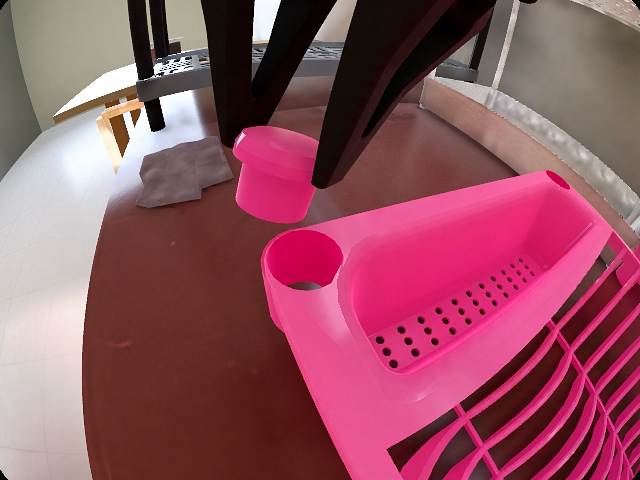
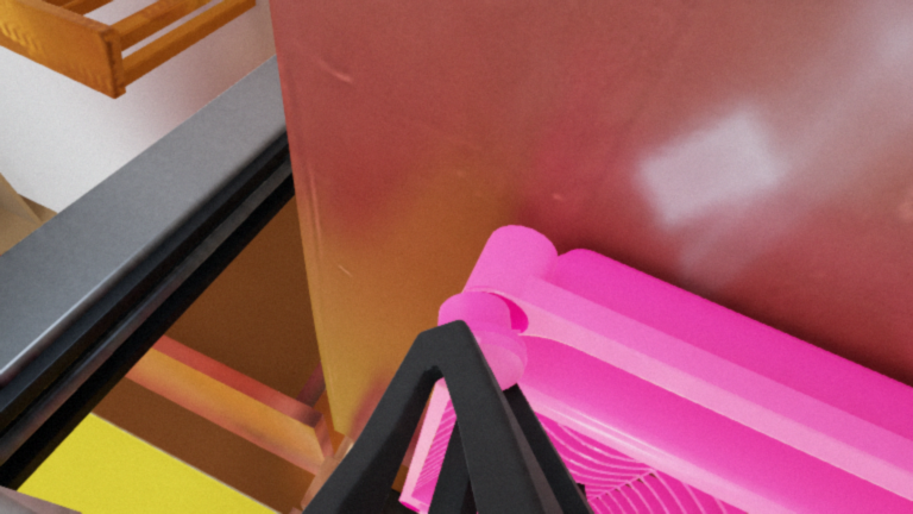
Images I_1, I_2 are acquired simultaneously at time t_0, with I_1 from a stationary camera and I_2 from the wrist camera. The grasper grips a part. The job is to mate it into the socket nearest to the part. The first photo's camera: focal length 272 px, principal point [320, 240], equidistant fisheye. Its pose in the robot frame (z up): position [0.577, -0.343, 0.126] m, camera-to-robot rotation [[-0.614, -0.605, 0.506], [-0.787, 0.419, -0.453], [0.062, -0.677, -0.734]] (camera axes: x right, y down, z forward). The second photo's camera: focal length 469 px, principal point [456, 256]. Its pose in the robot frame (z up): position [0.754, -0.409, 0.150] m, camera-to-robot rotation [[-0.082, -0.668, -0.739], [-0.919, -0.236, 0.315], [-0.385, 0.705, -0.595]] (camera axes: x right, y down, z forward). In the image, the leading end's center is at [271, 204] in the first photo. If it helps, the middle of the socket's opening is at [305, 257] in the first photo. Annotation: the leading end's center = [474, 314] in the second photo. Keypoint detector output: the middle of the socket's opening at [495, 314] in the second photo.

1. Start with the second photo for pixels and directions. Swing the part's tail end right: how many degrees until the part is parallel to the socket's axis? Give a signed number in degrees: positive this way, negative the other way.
-21

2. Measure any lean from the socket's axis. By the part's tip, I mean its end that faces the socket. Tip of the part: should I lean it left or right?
Right.

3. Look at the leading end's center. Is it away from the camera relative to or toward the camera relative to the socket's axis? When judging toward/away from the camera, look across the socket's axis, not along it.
Toward

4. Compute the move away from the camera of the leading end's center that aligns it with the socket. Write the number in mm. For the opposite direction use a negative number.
+14

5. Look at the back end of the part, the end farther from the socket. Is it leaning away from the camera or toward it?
Toward it

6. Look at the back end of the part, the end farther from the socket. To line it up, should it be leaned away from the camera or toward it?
Away

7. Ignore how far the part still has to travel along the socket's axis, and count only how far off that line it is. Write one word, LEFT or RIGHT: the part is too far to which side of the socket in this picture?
LEFT

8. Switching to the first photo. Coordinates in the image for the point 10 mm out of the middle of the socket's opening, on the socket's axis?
[306, 235]

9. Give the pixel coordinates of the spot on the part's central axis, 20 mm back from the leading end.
[289, 141]

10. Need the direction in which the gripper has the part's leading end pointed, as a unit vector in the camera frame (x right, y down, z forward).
[-0.32, 0.82, 0.47]

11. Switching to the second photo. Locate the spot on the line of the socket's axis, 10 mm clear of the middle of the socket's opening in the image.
[485, 337]

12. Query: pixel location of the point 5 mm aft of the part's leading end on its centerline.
[474, 327]

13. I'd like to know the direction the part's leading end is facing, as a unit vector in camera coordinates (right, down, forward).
[0.01, -0.70, 0.71]

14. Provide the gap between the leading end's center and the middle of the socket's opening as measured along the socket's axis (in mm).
12 mm

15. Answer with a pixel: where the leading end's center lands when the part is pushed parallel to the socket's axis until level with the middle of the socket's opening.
[487, 285]

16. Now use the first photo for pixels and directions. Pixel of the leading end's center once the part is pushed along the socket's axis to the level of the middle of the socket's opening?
[273, 232]

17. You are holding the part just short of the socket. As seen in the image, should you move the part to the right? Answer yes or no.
Yes

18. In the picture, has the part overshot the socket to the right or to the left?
It has overshot to the left.

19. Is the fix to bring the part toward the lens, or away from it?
Toward the lens, 11 mm.

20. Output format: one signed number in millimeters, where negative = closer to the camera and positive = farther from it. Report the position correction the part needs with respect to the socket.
-11

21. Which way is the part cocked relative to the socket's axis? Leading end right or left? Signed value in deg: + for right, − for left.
-17

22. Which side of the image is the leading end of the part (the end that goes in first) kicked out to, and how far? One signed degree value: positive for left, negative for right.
17°
